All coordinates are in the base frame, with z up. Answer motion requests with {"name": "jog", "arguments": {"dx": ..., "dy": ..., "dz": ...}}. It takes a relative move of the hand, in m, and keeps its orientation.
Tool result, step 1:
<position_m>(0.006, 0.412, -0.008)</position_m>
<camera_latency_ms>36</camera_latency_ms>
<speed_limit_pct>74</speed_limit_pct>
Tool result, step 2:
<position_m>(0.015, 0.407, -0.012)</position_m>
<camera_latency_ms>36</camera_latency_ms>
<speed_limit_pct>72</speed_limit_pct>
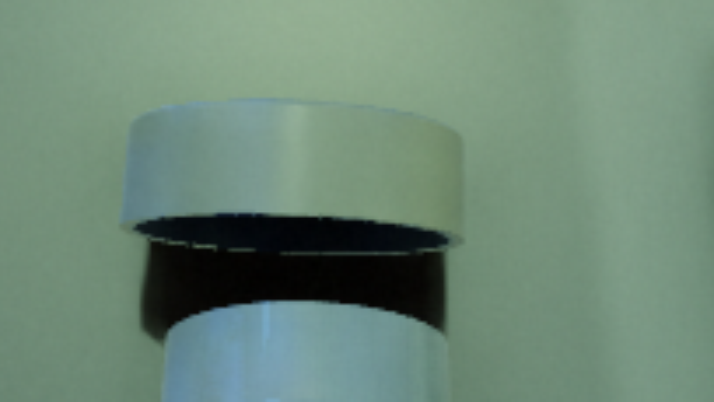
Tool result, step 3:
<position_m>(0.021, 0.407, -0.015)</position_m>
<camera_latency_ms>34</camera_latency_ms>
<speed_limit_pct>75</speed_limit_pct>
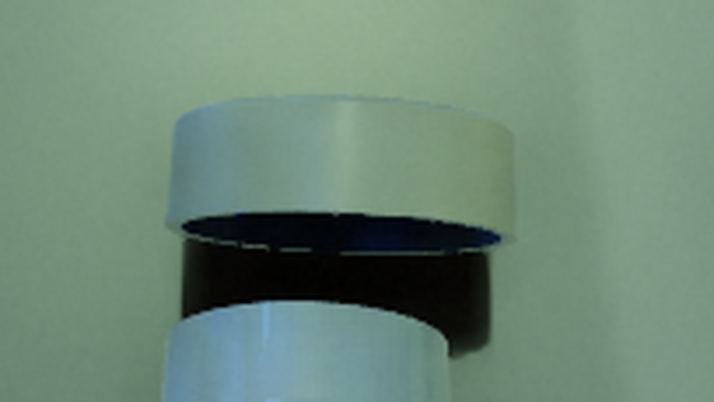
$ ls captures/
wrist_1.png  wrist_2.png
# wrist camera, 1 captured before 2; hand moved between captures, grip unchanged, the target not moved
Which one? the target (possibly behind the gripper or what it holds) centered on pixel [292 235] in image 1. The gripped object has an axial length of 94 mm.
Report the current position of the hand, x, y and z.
(0.021, 0.407, -0.015)
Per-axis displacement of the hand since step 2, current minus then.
(0.006, 0.000, -0.003)
